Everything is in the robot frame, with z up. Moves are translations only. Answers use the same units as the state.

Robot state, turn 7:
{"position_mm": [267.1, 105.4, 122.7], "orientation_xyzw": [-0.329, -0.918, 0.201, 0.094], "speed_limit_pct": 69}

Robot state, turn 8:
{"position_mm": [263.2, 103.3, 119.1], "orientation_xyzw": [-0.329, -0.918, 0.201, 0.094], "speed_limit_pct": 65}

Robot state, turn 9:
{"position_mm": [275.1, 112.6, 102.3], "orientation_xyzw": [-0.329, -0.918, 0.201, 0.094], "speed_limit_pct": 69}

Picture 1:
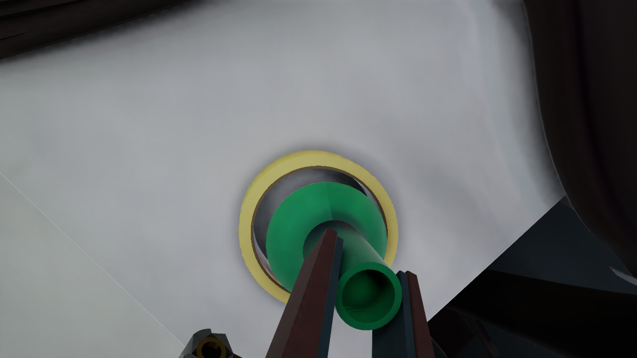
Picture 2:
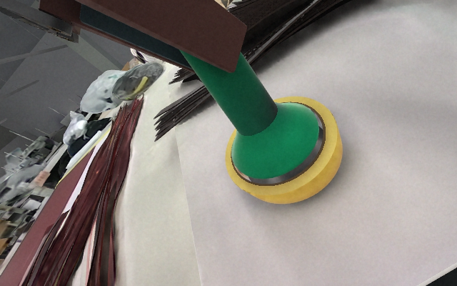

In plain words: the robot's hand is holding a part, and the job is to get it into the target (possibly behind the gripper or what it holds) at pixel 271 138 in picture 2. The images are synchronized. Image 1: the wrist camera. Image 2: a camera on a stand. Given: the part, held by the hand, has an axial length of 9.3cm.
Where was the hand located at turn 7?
[267.1, 105.4, 122.7]

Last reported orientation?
[-0.329, -0.918, 0.201, 0.094]

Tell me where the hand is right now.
[275.1, 112.6, 102.3]

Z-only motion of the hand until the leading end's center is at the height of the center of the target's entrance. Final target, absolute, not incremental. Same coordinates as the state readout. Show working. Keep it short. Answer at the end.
Now at [275.1, 112.6, 102.3]
Move by [0.0, 0.0, -5.7]
x: 275.1 + 0.0 = 275.1
y: 112.6 + 0.0 = 112.6
z: 102.3 - 5.7 = 96.6
Answer: [275.1, 112.6, 96.6]
